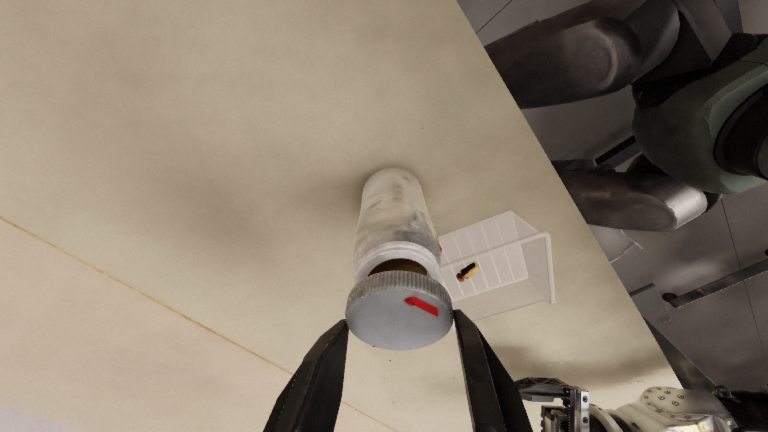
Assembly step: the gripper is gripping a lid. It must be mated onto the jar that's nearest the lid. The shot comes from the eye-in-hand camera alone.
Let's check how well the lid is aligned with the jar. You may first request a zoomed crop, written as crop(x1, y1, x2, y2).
crop(310, 190, 470, 350)
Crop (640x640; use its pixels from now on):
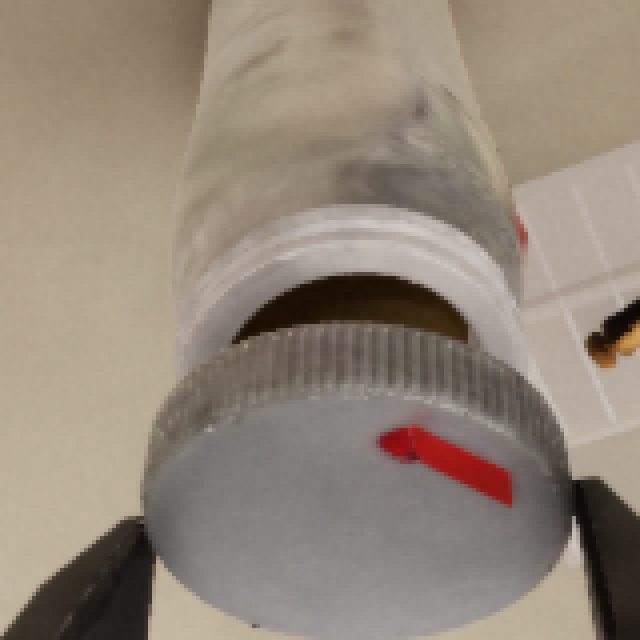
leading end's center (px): x=354, y=464
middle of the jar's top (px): x=350, y=381
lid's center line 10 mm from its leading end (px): x=355, y=539
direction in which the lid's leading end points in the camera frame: [0.04, -0.57, 0.82]

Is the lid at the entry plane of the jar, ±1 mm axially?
no
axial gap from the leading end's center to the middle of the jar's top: 8.4 mm
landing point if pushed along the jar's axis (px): x=351, y=413

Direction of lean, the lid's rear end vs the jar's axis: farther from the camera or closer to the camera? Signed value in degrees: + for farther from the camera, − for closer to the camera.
5.3

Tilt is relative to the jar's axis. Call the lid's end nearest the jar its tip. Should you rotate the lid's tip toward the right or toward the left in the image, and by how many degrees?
Toward the left, 2.8°

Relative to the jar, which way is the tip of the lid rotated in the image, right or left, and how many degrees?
Right, 2.8 degrees

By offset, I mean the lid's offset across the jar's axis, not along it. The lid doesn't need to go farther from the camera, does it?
No, it doesn't.

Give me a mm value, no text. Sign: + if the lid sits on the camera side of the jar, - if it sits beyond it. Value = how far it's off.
-5.5
